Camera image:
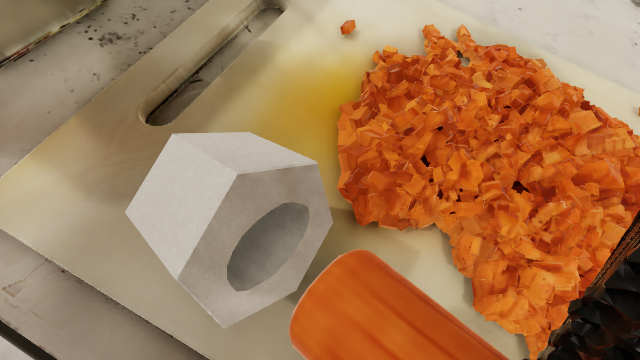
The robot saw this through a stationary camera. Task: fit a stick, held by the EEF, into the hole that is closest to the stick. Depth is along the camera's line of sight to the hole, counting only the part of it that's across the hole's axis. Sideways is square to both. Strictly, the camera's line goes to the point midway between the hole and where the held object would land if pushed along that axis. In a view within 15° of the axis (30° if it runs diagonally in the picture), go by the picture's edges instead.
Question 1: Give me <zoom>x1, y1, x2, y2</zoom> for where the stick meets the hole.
<zoom>140, 80, 420, 360</zoom>
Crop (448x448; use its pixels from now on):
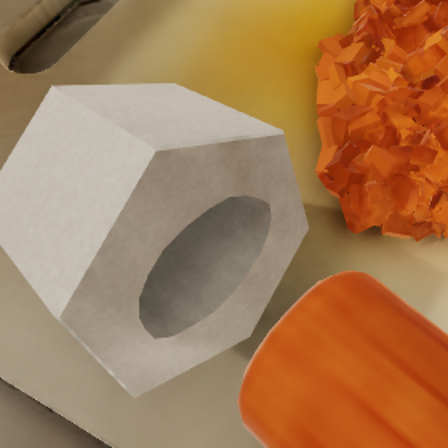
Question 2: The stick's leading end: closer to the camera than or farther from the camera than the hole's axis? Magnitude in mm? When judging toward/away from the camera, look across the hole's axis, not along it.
Closer, 0.5 mm
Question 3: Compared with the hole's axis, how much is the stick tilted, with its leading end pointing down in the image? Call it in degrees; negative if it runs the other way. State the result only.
-2
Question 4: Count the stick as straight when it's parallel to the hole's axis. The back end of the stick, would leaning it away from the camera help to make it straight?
No
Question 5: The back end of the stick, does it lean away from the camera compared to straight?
Yes
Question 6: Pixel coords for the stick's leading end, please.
[290, 328]
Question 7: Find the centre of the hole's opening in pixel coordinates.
[211, 262]
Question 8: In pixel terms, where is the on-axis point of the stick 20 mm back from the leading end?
[405, 427]
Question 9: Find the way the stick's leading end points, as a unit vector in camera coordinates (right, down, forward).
[-0.73, -0.44, 0.52]
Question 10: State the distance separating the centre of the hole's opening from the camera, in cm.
8.7 cm
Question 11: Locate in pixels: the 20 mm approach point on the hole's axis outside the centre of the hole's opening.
[293, 325]
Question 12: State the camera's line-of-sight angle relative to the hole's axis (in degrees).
51°
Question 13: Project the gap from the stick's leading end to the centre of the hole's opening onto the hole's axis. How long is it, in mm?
20.2 mm
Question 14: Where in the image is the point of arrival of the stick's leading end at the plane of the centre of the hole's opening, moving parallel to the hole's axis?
[208, 264]
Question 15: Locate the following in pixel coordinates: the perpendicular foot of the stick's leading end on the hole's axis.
[294, 326]
